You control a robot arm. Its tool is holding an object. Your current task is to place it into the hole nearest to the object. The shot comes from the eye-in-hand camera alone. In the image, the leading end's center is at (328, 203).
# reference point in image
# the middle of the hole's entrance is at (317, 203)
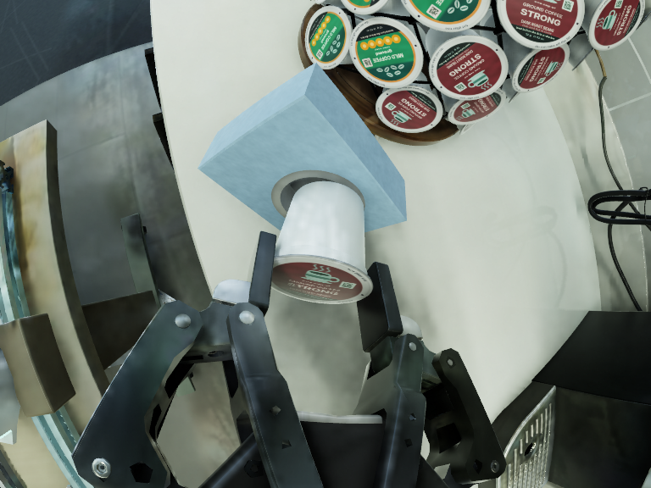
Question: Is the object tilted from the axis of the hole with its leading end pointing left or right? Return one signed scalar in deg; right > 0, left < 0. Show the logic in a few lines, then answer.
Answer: Leading end at (328, 203)
30 mm back along its center line: (319, 255)
If it were straight, that would be at (320, 254)
The difference has a component of 1.1 px left
At about 2.19 px/mm, that's 1.1 / 2.19 = 0.5 mm
Its rear end leans asin(0.5 / 30) = 1° that way, so its leading end points right
=> 1

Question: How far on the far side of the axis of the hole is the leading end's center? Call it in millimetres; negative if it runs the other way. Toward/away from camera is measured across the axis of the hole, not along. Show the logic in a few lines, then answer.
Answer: Leading end at (328, 203), hole at (317, 203)
Gap along the axis ≈ 1.2 mm
Pushed straight in, it lands at (328, 201)
Its miss has a component of 3.4 px closer to the camera
Scale that way ≈ 1.2 px/mm
Offset = 3.4 / 1.2 = 2.8 mm
=> -2.8

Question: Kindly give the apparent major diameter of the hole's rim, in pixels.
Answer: 76 px

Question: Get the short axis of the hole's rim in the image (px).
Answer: 47 px

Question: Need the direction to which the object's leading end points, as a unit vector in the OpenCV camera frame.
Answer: [0.14, -0.85, 0.50]

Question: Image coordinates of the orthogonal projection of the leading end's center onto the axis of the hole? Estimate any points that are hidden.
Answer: (317, 205)

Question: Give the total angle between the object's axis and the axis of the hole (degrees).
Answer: 1 degree
